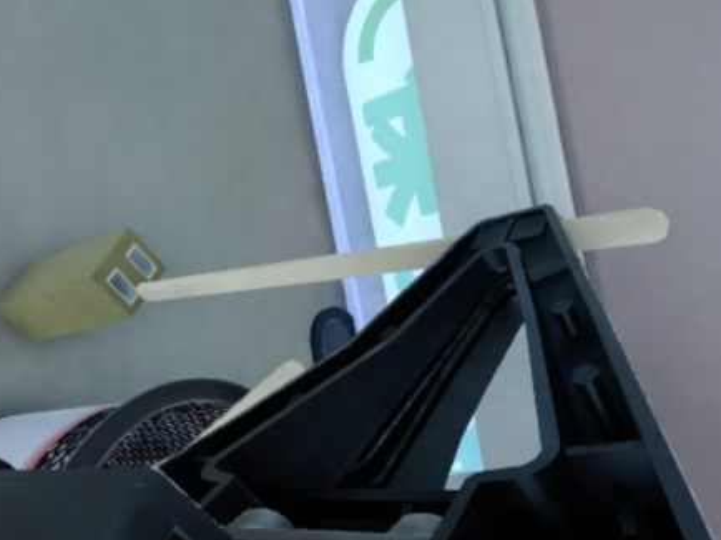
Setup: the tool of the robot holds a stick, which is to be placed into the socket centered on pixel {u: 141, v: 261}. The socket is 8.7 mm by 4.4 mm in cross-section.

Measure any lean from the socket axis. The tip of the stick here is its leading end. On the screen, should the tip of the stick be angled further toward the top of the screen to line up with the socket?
No
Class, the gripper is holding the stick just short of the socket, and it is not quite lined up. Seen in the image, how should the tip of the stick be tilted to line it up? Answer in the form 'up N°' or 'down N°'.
down 4°
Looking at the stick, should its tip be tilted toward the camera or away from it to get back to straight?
toward
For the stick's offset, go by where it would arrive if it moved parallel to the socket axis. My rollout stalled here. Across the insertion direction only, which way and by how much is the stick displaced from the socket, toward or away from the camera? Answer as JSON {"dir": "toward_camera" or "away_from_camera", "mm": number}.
{"dir": "toward_camera", "mm": 11}
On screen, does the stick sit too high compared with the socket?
No
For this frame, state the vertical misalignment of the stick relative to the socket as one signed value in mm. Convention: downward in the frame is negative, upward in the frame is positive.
-9 mm
